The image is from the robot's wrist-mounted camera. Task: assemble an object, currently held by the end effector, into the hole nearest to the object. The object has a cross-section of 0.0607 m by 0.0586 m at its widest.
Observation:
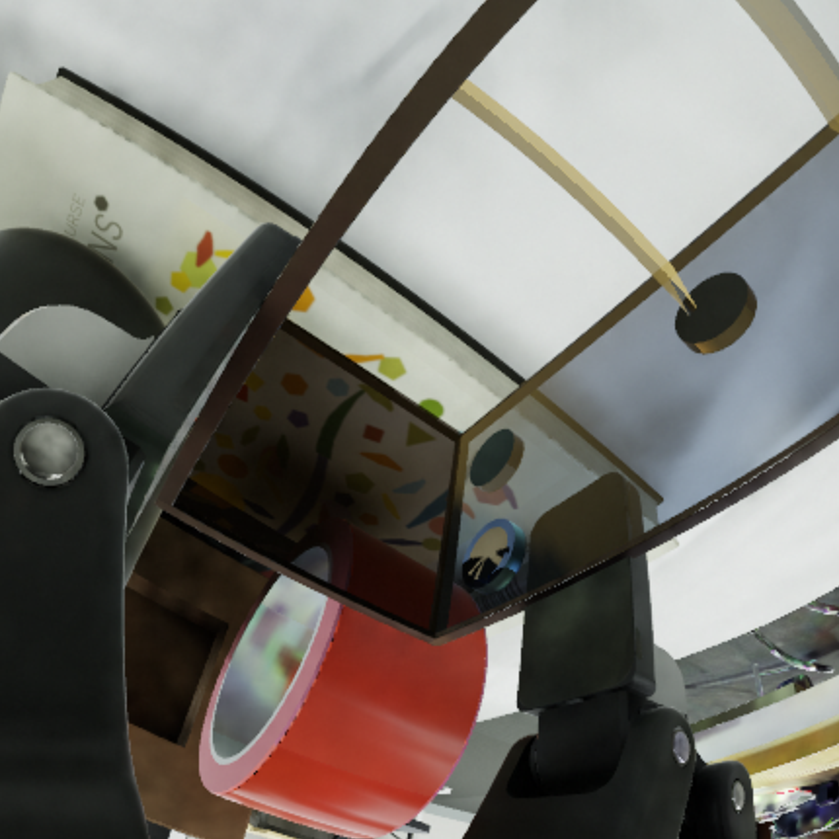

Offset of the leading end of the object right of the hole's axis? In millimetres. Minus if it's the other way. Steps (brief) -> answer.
Leading end at (342, 468), hole at (141, 651)
Gap along the axis ≈ 144.4 mm
Pushed straight in, it lands at (173, 634)
Its miss has a component of 28.7 px right
Scale that way ≈ 2.32 px/mm
Offset = 28.7 / 2.32 = 12.4 mm
=> 12.4
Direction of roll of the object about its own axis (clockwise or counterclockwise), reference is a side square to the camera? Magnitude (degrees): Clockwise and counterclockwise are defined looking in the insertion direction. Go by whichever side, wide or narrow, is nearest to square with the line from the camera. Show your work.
Across its leading end, its midline runs from (218, 393) to (452, 532)
Square to the camera, that would run from (246, 366) to (440, 567)
So it's rolled about 21° counterclockwise
=> counterclockwise, 21 degrees
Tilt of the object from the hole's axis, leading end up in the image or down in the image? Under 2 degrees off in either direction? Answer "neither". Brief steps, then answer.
Leading end at (342, 468)
50 mm back along its center line: (505, 312)
If it were straight, that would be at (507, 310)
The difference has a component of 3.9 px down in the image
At about 3.81 px/mm, that's 3.9 / 3.81 = 1.0 mm
Its tail end leans asin(1.0 / 50) = 1° that way, so its leading end points up in the image
=> neither
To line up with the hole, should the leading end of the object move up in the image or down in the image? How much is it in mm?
down, 11.6 mm
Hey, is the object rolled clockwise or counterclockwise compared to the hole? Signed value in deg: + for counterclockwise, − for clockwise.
1
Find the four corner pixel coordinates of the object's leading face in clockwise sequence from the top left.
(268, 317), (463, 444), (436, 647), (153, 505)
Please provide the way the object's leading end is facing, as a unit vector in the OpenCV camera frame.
[-0.57, 0.51, 0.64]
